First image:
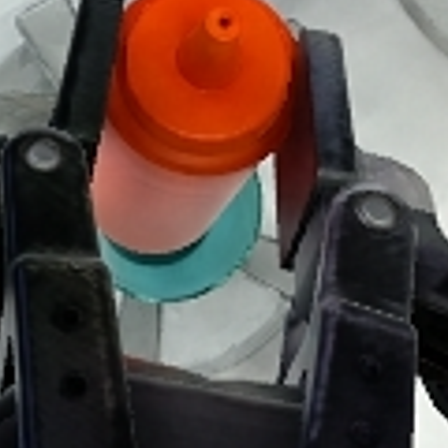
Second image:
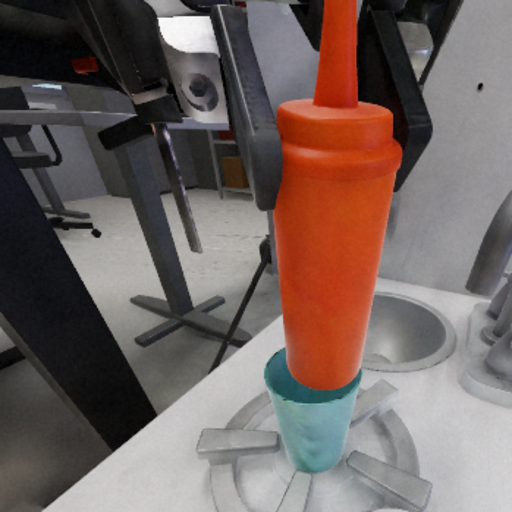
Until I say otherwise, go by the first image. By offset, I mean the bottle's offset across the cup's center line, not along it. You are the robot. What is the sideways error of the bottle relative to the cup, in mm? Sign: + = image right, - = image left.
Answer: -3.3 mm
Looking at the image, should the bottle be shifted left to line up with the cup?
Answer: No
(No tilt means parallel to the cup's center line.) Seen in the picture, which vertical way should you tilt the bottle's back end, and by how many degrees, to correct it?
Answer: Down, 10°
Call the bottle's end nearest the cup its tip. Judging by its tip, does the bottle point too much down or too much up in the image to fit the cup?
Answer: down
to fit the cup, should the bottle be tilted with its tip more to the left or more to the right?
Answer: right
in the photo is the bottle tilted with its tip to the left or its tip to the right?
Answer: left
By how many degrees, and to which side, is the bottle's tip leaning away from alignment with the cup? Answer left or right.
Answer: 4 degrees, left
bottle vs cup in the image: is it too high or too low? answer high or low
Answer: high
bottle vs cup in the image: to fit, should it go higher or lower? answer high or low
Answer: low
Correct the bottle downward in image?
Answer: Yes
